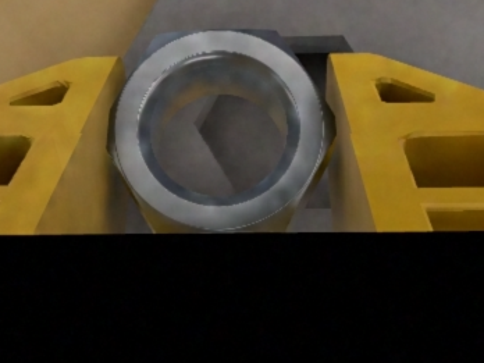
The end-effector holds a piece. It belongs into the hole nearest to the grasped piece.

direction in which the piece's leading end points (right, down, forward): [0.07, 0.28, 0.96]
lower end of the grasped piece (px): (221, 158)
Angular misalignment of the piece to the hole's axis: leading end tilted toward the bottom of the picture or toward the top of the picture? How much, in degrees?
8.0° down
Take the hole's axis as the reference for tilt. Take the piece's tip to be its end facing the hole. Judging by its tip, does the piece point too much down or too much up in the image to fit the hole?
down
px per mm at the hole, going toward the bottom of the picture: 7.3
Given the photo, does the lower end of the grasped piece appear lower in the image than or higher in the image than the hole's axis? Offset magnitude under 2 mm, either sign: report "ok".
lower
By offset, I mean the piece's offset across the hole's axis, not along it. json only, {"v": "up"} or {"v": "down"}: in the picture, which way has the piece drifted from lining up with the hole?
{"v": "down"}
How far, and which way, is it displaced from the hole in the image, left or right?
9.8 mm left
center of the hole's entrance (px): (295, 121)
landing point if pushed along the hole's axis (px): (222, 179)
